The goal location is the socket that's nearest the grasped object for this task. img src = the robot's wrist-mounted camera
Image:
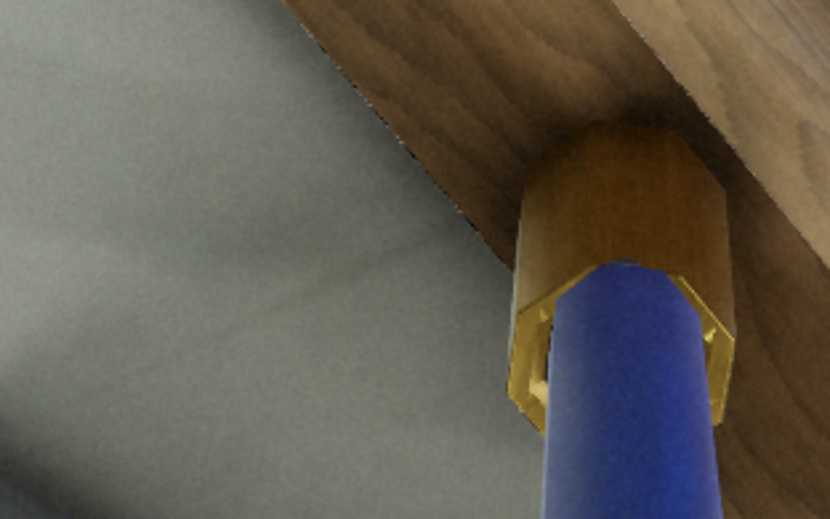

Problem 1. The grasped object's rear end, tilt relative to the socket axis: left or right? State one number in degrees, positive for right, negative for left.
0.4
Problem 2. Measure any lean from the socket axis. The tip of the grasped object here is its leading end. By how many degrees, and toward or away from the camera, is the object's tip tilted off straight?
10.1 degrees, away from the camera.
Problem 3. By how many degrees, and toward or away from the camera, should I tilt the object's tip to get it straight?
10.1 degrees, toward the camera.
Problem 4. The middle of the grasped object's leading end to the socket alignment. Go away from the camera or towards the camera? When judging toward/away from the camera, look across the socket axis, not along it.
Away
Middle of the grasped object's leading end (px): [622, 273]
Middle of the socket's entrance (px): [620, 367]
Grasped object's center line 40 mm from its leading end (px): [627, 462]
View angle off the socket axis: 28.5°
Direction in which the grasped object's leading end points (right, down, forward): [0.01, -0.16, 0.99]
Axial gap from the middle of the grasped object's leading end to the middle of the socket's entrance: 4 mm
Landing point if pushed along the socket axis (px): [622, 249]
